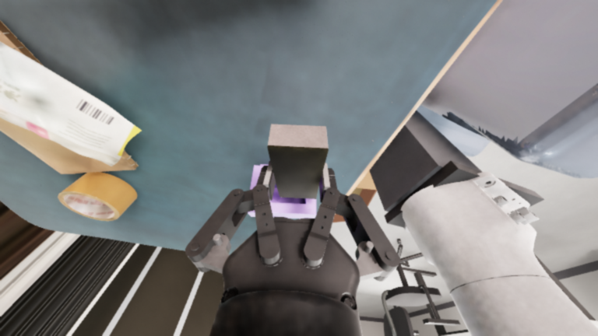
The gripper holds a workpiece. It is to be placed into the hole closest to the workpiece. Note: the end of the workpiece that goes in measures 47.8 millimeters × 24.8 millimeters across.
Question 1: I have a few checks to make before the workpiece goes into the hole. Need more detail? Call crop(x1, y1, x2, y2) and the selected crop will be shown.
crop(250, 130, 350, 230)
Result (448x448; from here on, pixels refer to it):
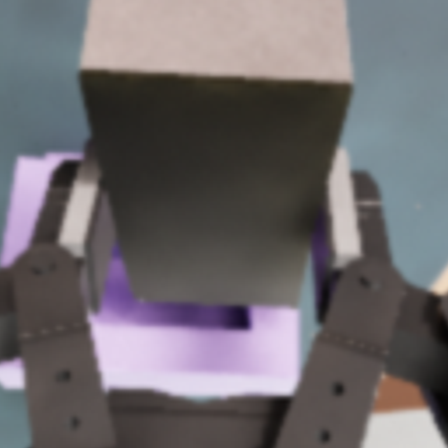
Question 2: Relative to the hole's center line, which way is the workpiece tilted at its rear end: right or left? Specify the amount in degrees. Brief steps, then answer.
Leading end at [218, 265]
50 mm back along its center line: [218, 186]
If it were straight, that would be at [220, 194]
The difference has a component of 1.7 px left
At about 4.13 px/mm, that's 1.7 / 4.13 = 0.4 mm
Its rear end leans asin(0.4 / 50) = 0° that way
Answer: 0°
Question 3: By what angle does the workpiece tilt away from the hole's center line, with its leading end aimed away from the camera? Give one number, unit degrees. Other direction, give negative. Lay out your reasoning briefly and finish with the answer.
If it were straight, the workpiece would be seen about 20° from end-on
It's seen about 23° from end-on
Its rear end leans 23 - 20 = 3° away from the camera, so its leading end points towards the camera
Answer: -3
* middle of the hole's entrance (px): [169, 283]
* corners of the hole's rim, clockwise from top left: [92, 239], [253, 245], [251, 330], [82, 323]
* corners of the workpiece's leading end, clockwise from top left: [142, 224], [298, 232], [298, 309], [133, 300]
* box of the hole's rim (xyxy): [82, 239, 253, 330]
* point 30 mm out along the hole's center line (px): [165, 248]
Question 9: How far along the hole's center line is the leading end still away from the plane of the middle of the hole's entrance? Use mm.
Unclear from this far: about 5 to 31 mm. A closer look would help.
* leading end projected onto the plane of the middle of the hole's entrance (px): [217, 274]
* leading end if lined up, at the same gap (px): [168, 274]
